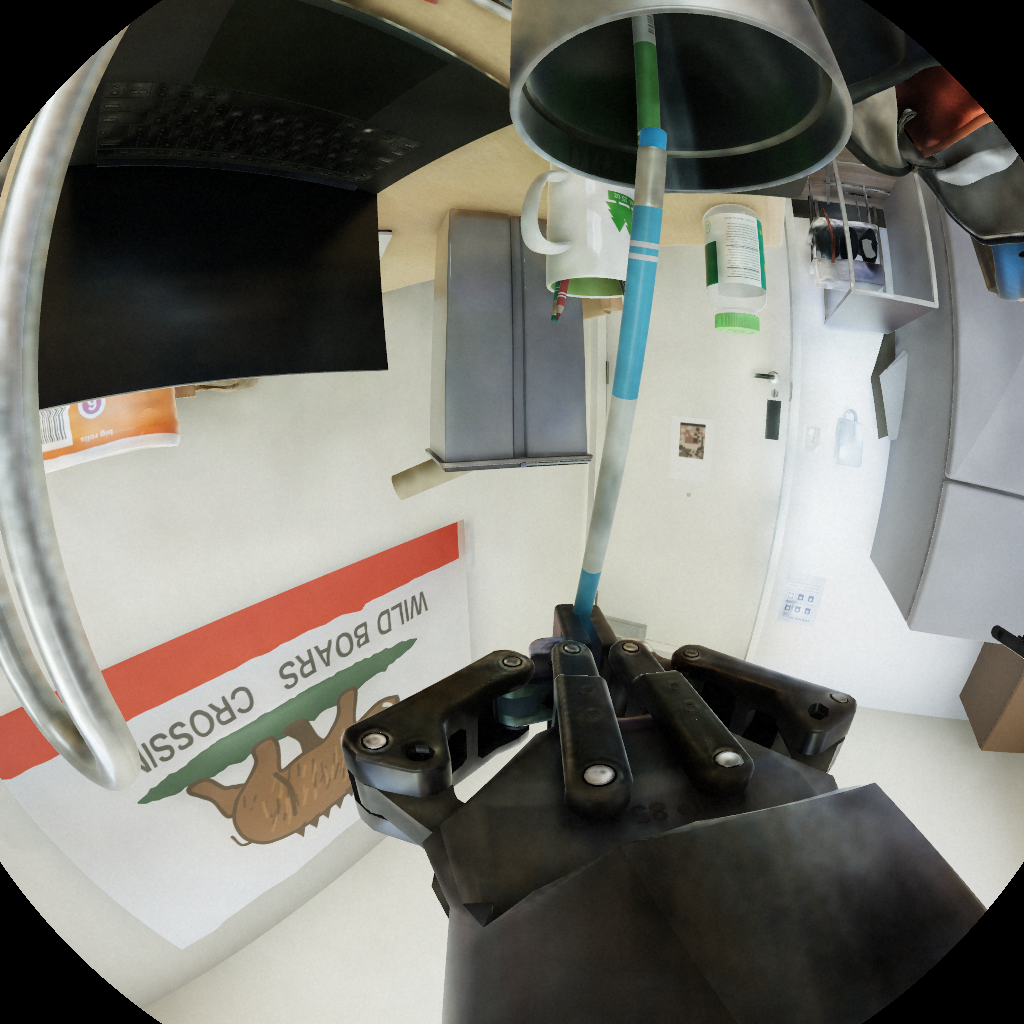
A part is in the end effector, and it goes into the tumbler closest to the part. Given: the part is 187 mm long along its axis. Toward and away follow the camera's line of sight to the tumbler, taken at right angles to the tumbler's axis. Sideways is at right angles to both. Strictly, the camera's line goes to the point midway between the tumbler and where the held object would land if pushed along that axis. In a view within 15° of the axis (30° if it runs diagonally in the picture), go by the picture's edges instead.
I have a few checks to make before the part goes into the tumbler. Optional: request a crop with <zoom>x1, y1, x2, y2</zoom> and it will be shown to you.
<zoom>340, 0, 960, 620</zoom>
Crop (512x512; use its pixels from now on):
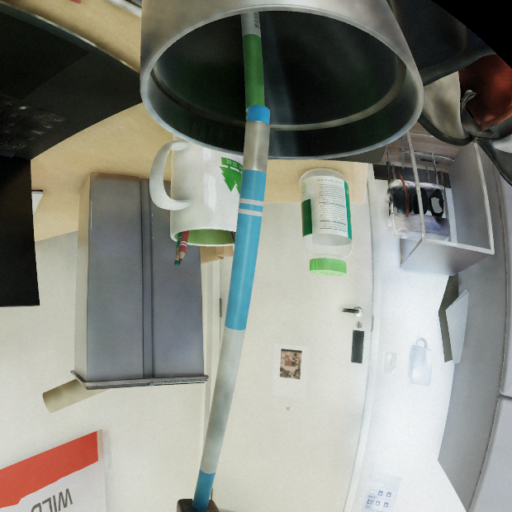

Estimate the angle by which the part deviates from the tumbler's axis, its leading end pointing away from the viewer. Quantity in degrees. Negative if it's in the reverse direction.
-18

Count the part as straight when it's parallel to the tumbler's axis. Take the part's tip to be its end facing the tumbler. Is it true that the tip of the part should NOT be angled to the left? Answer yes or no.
no

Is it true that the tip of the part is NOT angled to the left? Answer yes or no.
yes

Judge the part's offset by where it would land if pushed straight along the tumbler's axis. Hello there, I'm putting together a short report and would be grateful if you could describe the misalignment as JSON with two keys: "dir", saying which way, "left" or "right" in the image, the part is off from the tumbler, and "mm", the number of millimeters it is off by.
{"dir": "left", "mm": 7.3}

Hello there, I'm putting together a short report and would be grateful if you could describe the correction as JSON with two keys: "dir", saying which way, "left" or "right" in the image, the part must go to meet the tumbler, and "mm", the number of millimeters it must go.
{"dir": "right", "mm": 7.3}

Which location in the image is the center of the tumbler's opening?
(284, 104)

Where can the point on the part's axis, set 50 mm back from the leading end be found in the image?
(243, 269)

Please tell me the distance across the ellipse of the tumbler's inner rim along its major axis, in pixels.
271 px

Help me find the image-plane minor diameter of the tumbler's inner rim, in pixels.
145 px

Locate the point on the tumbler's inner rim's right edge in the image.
(413, 118)

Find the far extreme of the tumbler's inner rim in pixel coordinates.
(287, 158)

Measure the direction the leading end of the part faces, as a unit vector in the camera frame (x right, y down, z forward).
[0.04, -0.81, -0.59]

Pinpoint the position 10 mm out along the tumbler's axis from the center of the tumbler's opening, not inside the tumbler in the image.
(288, 131)

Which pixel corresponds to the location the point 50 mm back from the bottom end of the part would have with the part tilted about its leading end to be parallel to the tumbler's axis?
(269, 272)

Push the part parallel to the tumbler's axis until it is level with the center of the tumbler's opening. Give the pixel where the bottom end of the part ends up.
(258, 101)

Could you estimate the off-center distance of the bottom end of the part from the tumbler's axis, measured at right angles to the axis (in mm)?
7.5 mm
